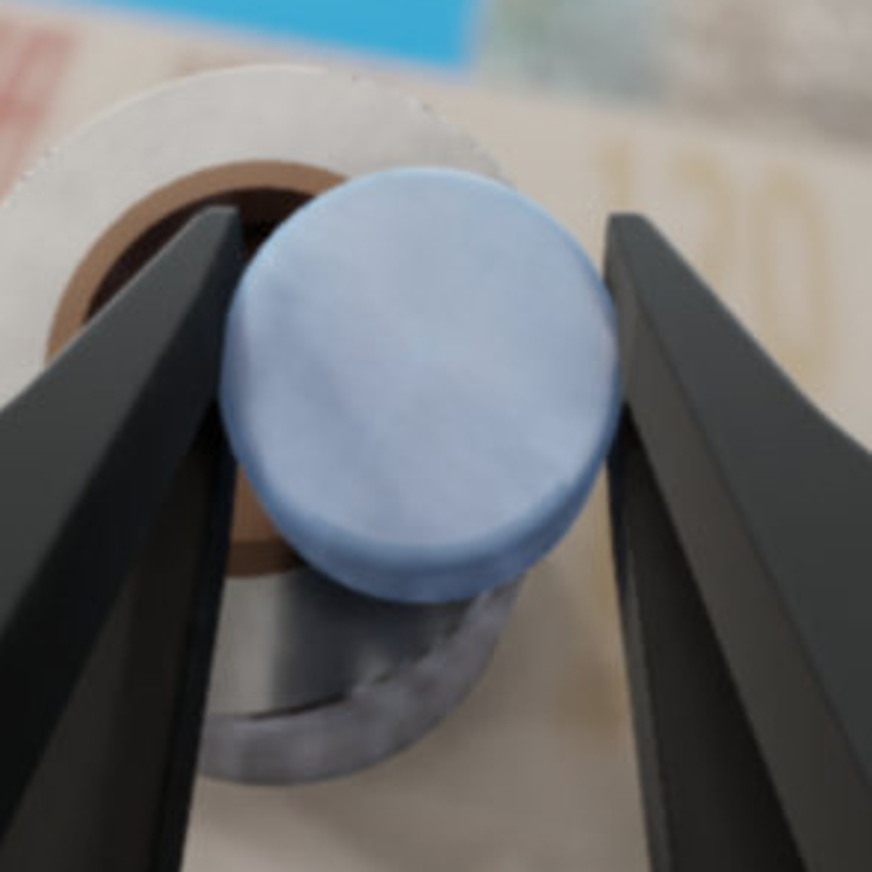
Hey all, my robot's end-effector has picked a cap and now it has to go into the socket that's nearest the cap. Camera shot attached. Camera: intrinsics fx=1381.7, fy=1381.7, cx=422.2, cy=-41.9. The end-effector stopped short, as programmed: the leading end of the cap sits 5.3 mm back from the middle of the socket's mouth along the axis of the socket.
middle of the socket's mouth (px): (250, 353)
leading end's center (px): (423, 403)
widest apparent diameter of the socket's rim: 366 px
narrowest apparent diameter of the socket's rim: 339 px
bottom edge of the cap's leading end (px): (423, 604)
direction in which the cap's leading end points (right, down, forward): [0.01, 0.52, 0.85]
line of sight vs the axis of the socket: 17°
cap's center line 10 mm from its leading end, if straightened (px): (419, 373)
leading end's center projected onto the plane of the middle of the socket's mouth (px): (425, 417)
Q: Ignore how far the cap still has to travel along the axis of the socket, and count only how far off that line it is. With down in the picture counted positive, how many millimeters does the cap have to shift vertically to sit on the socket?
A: -5.7 mm
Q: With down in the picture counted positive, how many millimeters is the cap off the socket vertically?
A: 5.7 mm
